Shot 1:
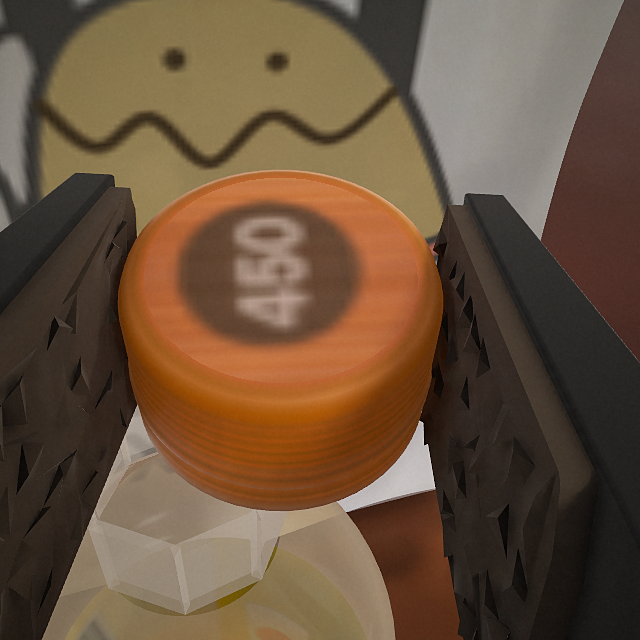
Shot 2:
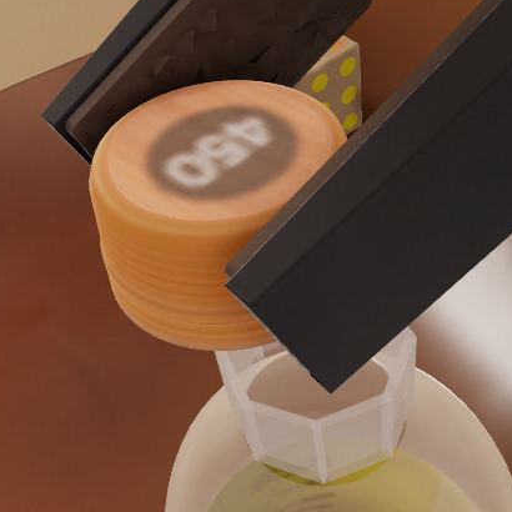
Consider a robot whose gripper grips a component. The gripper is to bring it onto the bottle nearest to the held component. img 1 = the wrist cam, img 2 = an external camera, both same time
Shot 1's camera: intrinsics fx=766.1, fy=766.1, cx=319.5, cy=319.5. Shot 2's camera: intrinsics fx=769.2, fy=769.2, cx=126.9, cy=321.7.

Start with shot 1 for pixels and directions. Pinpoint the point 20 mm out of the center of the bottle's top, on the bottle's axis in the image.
(162, 340)
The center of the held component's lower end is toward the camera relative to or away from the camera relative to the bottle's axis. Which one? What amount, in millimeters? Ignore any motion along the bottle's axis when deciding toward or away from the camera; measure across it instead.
Away, 1.6 mm
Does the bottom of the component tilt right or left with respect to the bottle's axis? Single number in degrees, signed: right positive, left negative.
+1.4
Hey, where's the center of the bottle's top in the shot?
(179, 452)
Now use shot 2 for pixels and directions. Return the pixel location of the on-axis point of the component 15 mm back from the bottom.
(217, 172)
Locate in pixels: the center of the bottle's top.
(312, 344)
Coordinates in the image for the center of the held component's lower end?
(226, 260)
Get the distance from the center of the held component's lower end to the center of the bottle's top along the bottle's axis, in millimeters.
10.4 mm
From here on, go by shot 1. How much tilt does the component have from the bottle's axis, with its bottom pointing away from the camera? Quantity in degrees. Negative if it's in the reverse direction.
+5.3
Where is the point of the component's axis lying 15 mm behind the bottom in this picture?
(282, 295)
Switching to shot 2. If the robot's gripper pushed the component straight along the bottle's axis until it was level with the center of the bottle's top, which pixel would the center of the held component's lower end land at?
(238, 308)
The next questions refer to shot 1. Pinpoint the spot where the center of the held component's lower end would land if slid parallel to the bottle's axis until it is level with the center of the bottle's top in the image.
(281, 434)
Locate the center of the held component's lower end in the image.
(282, 380)
